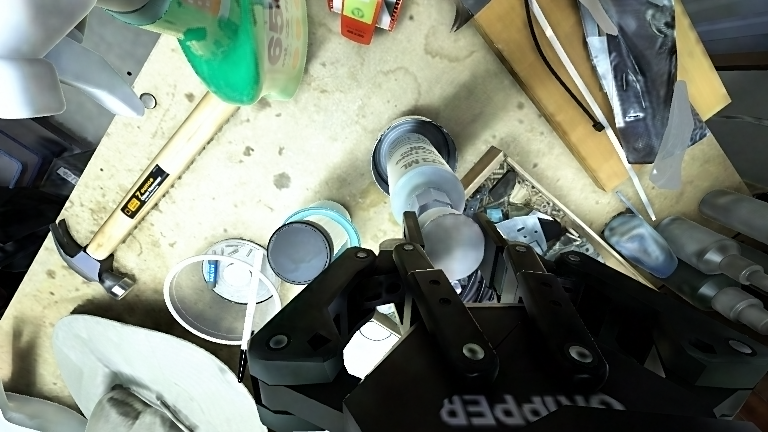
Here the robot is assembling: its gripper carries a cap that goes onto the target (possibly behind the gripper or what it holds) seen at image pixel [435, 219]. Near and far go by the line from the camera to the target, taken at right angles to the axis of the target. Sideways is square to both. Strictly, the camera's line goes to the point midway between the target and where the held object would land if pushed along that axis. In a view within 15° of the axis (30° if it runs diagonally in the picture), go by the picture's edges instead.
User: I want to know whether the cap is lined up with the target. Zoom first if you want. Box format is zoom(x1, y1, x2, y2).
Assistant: zoom(370, 190, 490, 310)
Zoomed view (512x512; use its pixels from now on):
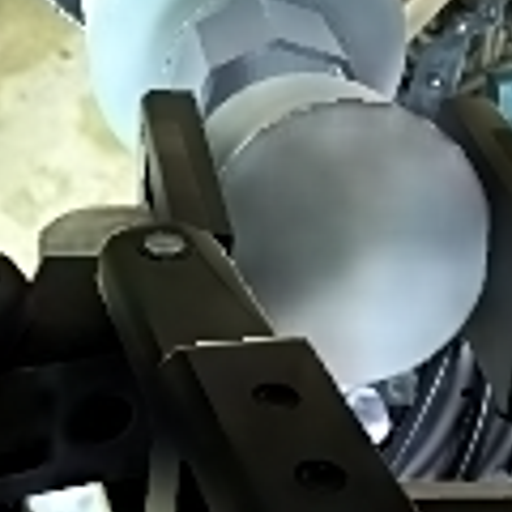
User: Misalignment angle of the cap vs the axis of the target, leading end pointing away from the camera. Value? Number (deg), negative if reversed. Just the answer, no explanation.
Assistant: 13.9
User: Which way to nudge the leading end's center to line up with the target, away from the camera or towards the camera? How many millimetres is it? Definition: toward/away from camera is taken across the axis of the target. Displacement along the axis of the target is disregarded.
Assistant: 0.0 mm
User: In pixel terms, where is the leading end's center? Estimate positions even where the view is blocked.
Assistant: (302, 198)
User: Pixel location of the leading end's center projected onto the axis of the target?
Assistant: (306, 196)
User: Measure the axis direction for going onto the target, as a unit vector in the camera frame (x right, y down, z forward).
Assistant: [-0.02, -0.40, 0.92]
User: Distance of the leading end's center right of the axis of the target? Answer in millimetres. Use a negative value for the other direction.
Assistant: -0.5
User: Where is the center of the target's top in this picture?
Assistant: (278, 127)
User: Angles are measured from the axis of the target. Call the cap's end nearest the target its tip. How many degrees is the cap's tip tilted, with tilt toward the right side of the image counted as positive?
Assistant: -6.1°
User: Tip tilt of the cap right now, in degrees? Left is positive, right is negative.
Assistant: +6.1°
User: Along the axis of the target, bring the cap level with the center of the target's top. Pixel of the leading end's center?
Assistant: (275, 129)
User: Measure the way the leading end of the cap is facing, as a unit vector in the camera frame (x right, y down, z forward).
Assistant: [-0.02, -0.14, 0.99]
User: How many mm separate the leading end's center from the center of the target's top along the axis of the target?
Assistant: 21.4 mm
